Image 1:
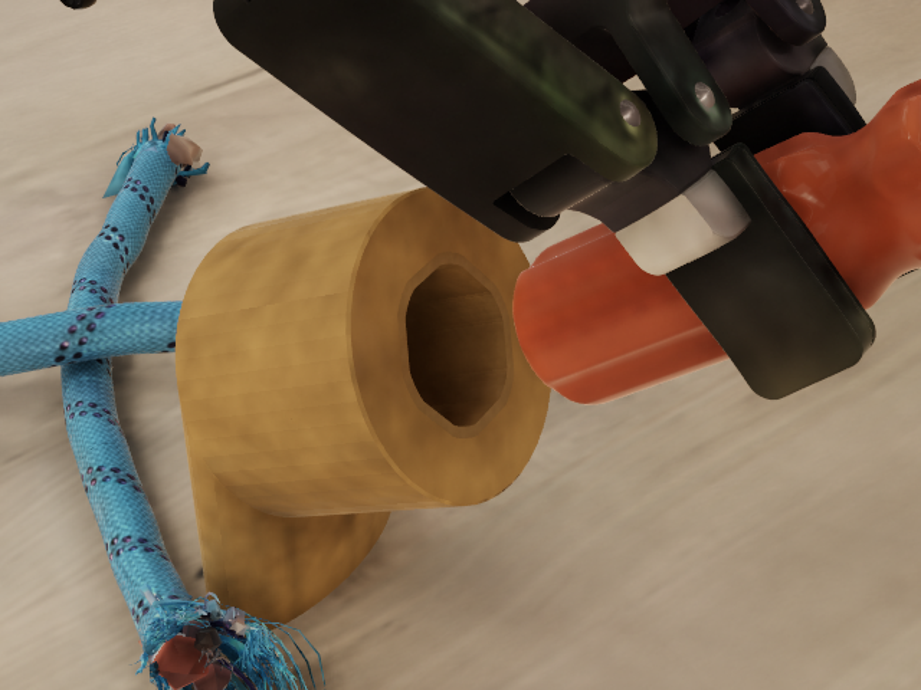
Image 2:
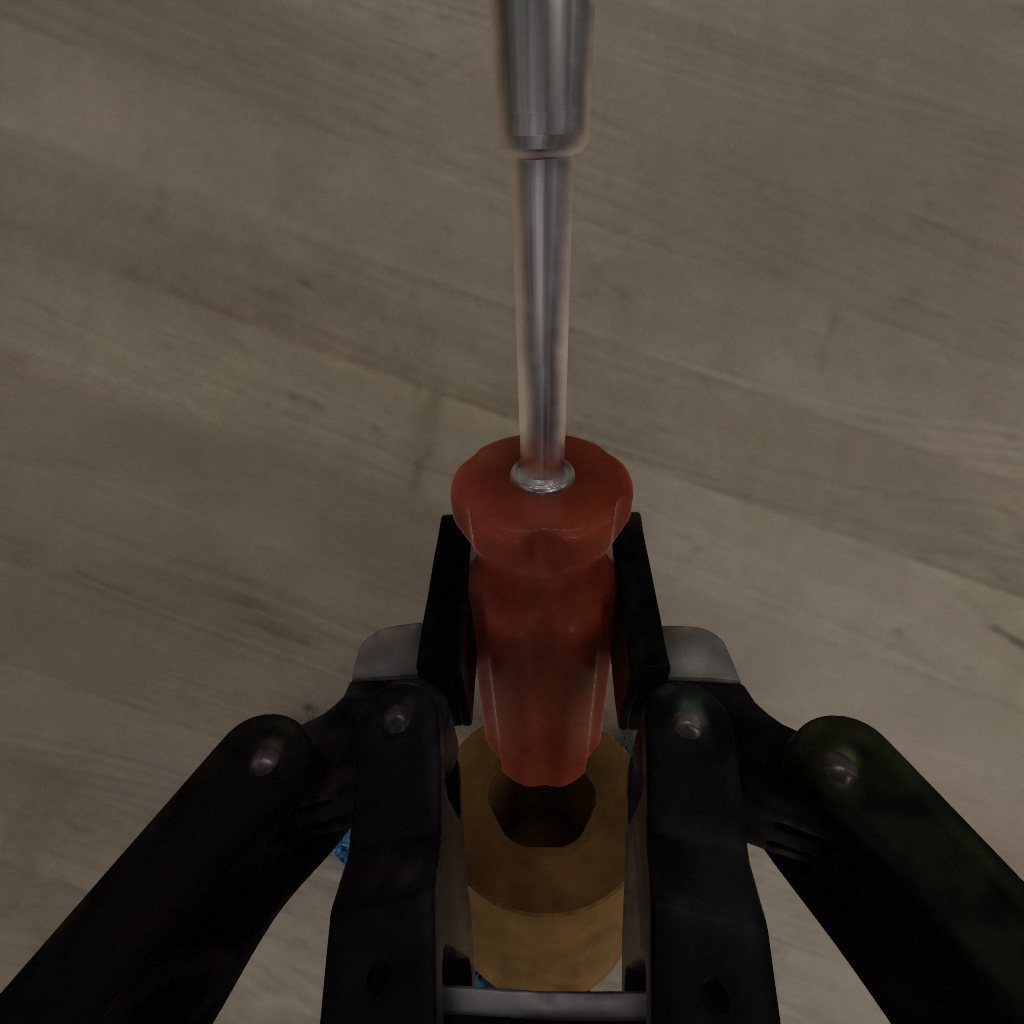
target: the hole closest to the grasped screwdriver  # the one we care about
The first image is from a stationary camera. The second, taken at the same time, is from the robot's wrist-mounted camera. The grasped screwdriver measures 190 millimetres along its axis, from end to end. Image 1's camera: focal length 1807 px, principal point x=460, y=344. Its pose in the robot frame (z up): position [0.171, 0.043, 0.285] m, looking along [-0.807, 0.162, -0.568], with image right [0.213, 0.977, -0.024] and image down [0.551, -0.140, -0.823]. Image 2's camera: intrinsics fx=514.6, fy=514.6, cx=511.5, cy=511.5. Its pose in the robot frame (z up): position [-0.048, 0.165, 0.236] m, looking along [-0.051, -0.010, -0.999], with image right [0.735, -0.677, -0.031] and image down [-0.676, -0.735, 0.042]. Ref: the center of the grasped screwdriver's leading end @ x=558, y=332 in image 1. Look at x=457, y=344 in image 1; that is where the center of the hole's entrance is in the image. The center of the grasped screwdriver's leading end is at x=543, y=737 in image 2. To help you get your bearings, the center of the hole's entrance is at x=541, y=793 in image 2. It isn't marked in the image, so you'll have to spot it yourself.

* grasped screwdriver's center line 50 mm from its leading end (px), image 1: x=782, y=241
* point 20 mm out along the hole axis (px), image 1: x=543, y=333
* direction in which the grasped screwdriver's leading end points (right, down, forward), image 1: [-0.69, 0.29, 0.67]
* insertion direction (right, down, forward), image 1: [-0.77, 0.11, 0.63]
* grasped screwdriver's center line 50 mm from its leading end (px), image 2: x=542, y=615
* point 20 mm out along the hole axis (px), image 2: x=542, y=746
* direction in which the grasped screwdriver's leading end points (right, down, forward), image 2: [0.04, 0.77, 0.63]
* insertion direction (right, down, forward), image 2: [0.02, 0.89, 0.46]
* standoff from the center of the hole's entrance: 24 mm
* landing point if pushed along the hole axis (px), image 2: x=542, y=793
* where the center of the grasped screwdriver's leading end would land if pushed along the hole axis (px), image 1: x=458, y=345
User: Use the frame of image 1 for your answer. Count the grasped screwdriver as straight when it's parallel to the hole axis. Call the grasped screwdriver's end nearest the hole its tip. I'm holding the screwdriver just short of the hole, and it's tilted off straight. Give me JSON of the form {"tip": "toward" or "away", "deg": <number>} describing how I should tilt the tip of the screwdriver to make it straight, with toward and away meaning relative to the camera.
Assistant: {"tip": "toward", "deg": 4}
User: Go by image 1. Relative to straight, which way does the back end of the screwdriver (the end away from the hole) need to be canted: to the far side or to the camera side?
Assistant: Far side
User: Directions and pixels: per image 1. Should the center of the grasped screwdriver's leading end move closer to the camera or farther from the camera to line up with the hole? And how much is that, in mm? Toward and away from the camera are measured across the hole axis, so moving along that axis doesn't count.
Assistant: 0 mm
